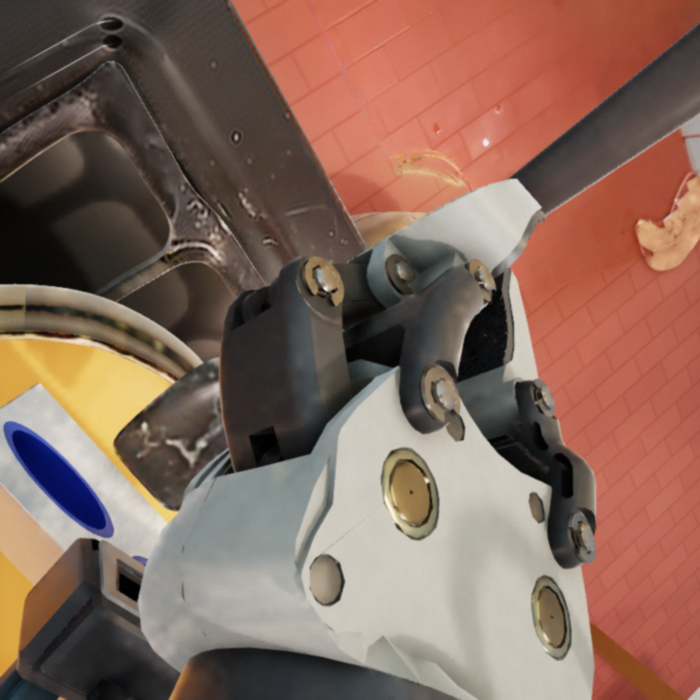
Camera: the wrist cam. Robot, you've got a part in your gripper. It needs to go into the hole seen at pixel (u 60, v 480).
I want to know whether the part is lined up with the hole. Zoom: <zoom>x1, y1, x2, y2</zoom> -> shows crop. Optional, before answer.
<zoom>0, 290, 390, 680</zoom>
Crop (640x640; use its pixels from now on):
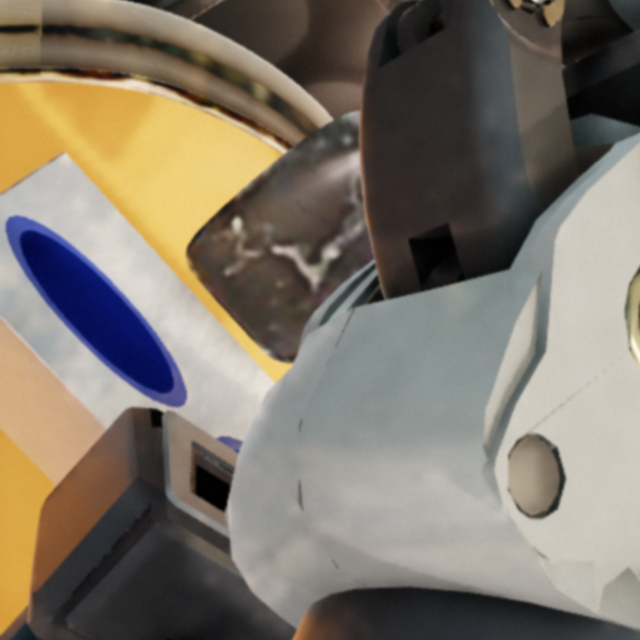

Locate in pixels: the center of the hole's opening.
[98, 312]

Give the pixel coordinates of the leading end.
[228, 314]

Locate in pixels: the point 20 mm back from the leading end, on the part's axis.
[290, 269]

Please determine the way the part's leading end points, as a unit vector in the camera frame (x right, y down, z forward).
[-0.77, 0.55, 0.33]

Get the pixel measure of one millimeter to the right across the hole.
5.1

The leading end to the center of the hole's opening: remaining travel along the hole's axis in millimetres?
4.7 mm

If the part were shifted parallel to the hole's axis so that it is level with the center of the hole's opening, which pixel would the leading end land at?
[220, 319]

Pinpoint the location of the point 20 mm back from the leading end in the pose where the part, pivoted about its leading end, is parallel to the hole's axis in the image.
[267, 291]

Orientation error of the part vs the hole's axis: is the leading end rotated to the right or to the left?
left

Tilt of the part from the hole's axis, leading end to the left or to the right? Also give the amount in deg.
14 deg left

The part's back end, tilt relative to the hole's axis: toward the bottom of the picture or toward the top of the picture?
up

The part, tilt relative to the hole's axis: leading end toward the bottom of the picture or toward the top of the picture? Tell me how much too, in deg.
19 deg down

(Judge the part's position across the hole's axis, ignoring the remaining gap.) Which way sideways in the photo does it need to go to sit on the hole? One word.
left
